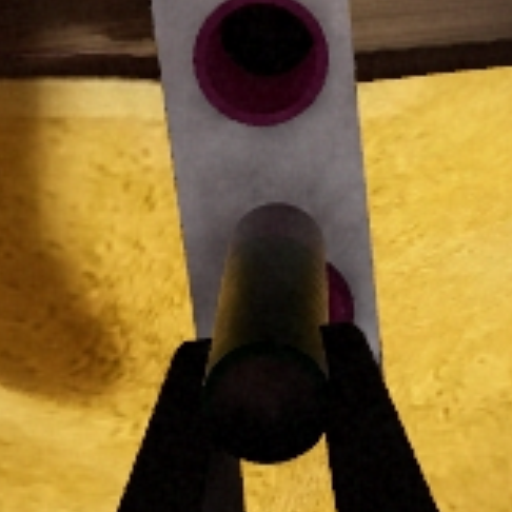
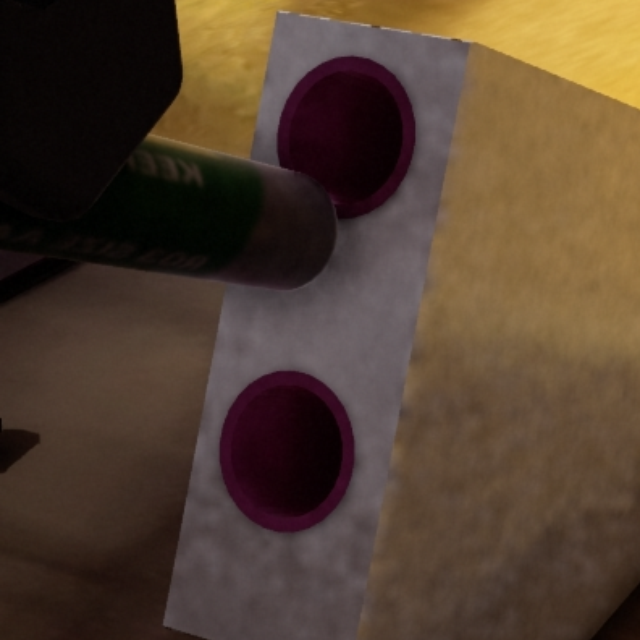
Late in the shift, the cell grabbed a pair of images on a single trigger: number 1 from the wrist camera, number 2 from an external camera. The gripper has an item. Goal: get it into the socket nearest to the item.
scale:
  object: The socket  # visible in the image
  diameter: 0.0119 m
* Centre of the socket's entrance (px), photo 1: (289, 311)
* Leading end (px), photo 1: (277, 247)
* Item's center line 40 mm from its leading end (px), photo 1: (267, 391)
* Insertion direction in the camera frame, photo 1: [0.04, -0.29, 0.96]
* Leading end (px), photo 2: (291, 232)
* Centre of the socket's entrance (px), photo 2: (345, 137)
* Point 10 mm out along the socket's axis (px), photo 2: (272, 117)
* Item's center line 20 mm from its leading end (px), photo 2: (123, 198)
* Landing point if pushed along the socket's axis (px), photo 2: (328, 238)
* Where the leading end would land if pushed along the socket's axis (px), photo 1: (278, 234)
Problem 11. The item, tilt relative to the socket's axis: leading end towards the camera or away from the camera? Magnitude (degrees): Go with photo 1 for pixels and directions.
Towards, 1 degree
